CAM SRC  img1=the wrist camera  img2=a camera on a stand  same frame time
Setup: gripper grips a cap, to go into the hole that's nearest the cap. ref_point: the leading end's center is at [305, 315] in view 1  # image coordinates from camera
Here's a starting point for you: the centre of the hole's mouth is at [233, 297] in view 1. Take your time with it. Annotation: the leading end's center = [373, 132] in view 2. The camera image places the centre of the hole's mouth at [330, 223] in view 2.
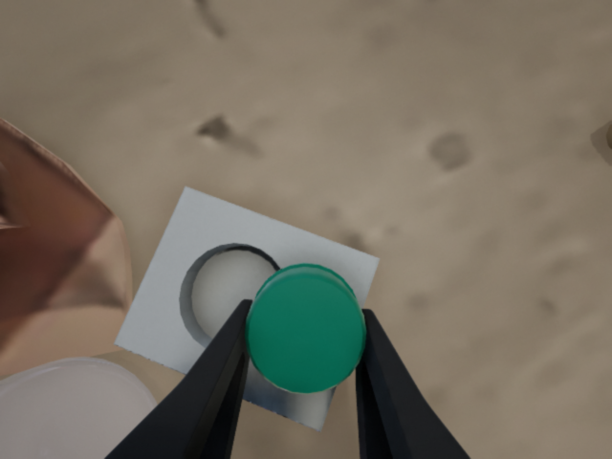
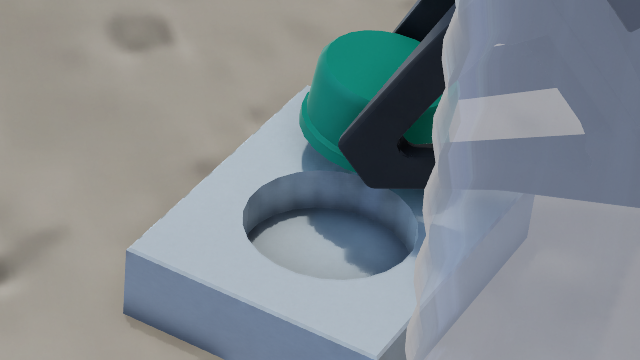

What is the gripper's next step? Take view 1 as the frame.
Swing the cap's back end 7 degrees up in the image, pivoting on its leading end. Shift the cap 27.7 mm left and 5.5 mm up in the image. Then guide it straight in.
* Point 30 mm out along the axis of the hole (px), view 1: [203, 307]
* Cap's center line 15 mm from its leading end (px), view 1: [305, 330]
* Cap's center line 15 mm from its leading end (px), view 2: [387, 82]
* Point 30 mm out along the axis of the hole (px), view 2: [342, 119]
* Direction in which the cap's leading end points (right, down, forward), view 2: [-0.22, 0.78, 0.59]
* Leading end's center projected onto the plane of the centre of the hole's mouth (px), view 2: [369, 159]
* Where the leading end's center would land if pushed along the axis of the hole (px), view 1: [306, 312]

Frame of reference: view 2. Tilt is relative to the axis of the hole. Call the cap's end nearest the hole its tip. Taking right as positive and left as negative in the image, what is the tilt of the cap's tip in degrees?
-8°

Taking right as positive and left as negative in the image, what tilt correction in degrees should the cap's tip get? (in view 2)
8°

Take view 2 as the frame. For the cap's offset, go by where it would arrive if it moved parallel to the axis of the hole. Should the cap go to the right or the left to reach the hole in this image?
The left

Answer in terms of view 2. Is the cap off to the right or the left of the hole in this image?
The right
